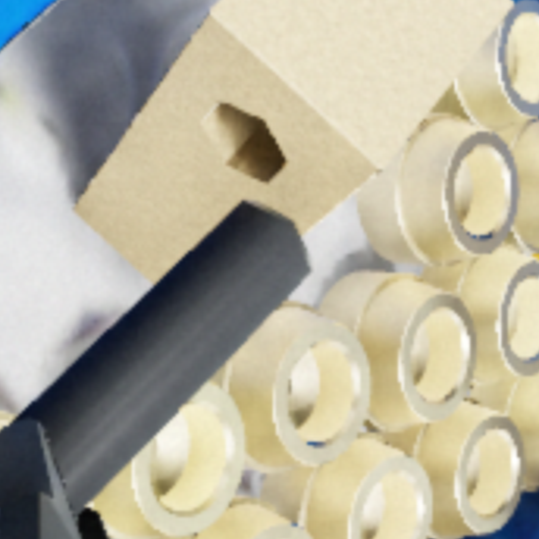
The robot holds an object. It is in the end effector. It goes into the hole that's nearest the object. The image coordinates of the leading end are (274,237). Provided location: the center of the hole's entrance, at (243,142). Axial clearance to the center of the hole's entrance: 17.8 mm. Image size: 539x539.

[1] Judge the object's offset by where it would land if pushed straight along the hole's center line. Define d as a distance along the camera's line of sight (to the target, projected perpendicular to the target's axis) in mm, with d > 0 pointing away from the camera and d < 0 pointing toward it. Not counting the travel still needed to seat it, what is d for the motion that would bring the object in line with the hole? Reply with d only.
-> 12.5
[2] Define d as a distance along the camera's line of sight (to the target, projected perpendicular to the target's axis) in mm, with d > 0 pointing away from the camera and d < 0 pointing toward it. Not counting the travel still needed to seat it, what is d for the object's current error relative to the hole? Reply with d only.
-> -12.5
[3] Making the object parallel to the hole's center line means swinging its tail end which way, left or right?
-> right
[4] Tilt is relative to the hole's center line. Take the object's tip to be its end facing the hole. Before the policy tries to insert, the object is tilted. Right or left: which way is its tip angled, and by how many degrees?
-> Right, 4 degrees
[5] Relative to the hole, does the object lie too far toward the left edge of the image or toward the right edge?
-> It lies too far toward the right edge.
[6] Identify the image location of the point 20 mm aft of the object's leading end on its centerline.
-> (191,321)
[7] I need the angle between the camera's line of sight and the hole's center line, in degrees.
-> 56°
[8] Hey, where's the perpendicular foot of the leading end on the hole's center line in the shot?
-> (181,210)
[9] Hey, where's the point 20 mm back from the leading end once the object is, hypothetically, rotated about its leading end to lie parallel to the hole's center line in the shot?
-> (197,327)
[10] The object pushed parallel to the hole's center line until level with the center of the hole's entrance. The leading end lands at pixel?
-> (335,164)
